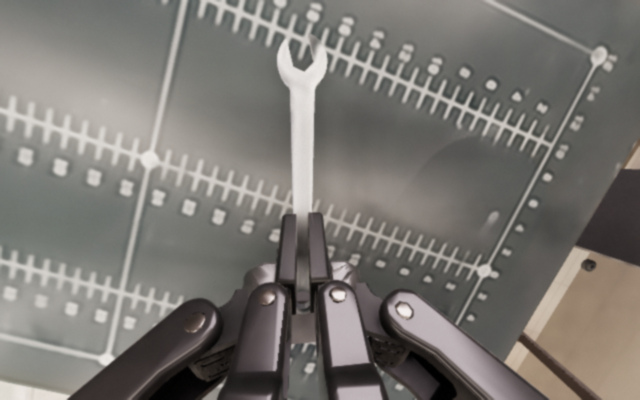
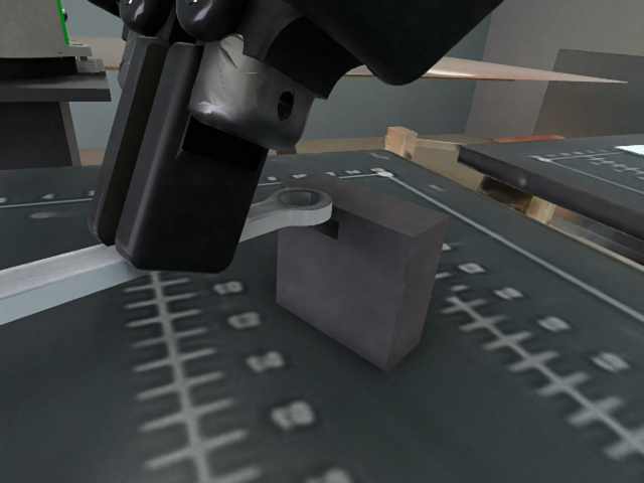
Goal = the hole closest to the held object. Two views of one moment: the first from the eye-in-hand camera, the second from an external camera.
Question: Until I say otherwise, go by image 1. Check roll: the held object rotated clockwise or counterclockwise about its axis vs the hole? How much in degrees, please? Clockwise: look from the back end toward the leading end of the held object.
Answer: Counterclockwise, 1 degree
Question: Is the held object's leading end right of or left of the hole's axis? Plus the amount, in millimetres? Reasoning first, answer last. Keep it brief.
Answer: Leading end at (302, 311), hole at (309, 303)
Gap along the axis ≈ 1.8 mm
Pushed straight in, it lands at (302, 314)
Its miss has a component of 7.8 px left
Scale that way ≈ 1.82 px/mm
Offset = 7.8 / 1.82 = 4.3 mm
Answer: Left, 4.3 mm
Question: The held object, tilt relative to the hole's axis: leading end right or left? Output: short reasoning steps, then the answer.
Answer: Leading end at (302, 311)
50 mm back along its center line: (302, 221)
If it were straight, that would be at (295, 221)
The difference has a component of 7.0 px right
At about 2.07 px/mm, that's 7.0 / 2.07 = 3.4 mm
Its back end leans asin(3.4 / 50) = 4° that way, so its leading end points left
Answer: Left
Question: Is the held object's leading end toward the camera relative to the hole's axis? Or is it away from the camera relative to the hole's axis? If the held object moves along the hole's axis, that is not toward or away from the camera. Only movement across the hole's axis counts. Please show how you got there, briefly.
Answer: Image 1: leading end at (302, 311), hole at (309, 303)
Image 2: leading end at (323, 199), hole at (314, 221)
Let g be the gap along the axis, d the offset away from image 1's camera, and s the offset to the right in image 1
s ≈ -4.3 mm
In image 1 it looks -3.5 mm out along the axis: 0.81 g + 0.59 d + 0.01 s = -3.5
In image 2 it looks -4.6 mm across the axis (down is positive): 0.85 d - 0.53 s = -4.6
Solving: g = 1.6 mm, d = -8.1 mm
Answer: Toward
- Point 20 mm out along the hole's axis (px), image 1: (307, 271)
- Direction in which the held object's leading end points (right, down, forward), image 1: [-0.02, 0.98, 0.20]
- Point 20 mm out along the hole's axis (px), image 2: (262, 242)
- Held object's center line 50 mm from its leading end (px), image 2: (139, 254)
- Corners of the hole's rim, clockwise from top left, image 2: (293, 203), (339, 222), (337, 240), (293, 220)
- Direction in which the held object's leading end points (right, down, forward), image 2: [0.70, -0.28, 0.66]
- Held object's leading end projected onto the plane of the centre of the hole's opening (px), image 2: (327, 197)
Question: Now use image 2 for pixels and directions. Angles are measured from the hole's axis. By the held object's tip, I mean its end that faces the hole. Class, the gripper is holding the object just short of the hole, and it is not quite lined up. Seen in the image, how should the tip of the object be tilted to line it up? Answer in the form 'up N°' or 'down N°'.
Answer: up 2°
